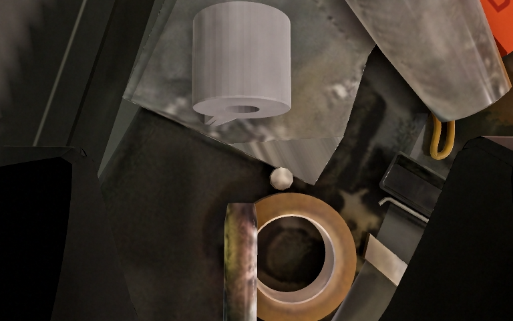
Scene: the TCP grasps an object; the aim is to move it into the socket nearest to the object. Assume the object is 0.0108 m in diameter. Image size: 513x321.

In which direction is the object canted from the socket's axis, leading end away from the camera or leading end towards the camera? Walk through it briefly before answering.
Leading end at [241, 203]
30 mm back along its center line: [240, 298]
If it were straight, that would be at [241, 296]
The difference has a component of 2.5 px towards the camera
At about 0.93 px/mm, that's 2.5 / 0.93 = 2.7 mm
Its back end leans asin(2.7 / 30) = 5° that way, so its leading end points away from the camera
So: Away

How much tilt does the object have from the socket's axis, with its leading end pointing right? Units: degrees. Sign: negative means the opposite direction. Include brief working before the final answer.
Leading end at [241, 203]
30 mm back along its center line: [240, 298]
If it were straight, that would be at [241, 296]
The difference has a component of 1.0 px left
At about 3.1 px/mm, that's 1.0 / 3.1 = 0.3 mm
Its back end leans asin(0.3 / 30) = 1° that way, so its leading end points right
So: +1

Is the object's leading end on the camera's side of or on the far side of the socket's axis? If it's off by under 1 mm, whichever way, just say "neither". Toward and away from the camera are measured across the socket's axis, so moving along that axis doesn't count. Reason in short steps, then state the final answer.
Leading end at [241, 203], socket at [241, 109]
Gap along the axis ≈ 31.1 mm
Pushed straight in, it lands at [241, 111]
Its miss has a component of 1.7 px away from the camera
Scale that way ≈ 0.63 px/mm
Offset = 1.7 / 0.63 = 2.7 mm
So: Far side

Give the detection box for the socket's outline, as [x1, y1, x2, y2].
[223, 105, 259, 113]

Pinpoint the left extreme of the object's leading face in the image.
[227, 203]

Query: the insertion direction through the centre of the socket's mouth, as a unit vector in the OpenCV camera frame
[0.00, -1.00, 0.07]

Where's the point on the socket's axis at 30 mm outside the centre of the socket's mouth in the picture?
[241, 200]

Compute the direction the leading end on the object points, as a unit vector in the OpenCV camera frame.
[0.01, -0.99, 0.17]

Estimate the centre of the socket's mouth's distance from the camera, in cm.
12.2 cm

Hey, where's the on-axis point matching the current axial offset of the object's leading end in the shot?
[241, 204]
